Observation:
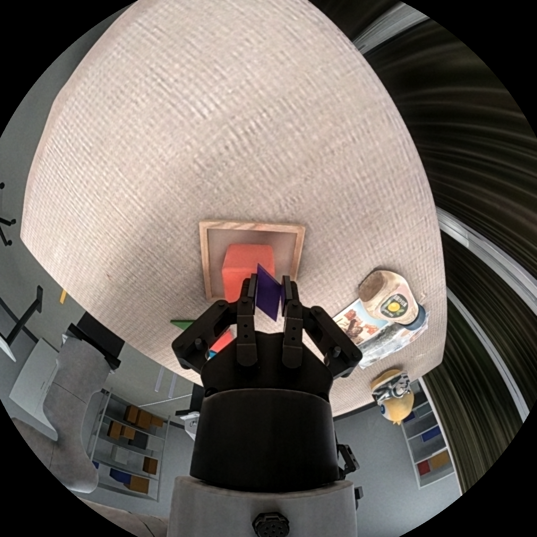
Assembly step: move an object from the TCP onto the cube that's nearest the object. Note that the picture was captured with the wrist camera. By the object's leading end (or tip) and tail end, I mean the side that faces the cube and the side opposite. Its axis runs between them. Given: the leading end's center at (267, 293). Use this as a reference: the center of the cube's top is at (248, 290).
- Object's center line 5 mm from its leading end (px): (267, 296)
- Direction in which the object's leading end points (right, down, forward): [0.01, -0.55, 0.83]
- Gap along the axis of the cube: 2.1 mm
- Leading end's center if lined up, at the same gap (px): (248, 291)
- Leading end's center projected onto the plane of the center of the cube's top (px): (267, 292)
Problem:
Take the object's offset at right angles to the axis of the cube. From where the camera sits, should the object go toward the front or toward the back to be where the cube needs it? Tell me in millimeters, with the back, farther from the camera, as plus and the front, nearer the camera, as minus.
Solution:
-3.4 mm
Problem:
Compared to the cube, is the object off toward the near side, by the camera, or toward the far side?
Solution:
Toward the far side, 3.4 mm.
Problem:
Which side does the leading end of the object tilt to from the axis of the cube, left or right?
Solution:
Right
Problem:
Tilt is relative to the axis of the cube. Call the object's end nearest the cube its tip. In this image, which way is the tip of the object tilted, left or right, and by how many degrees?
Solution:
Right, 3 degrees
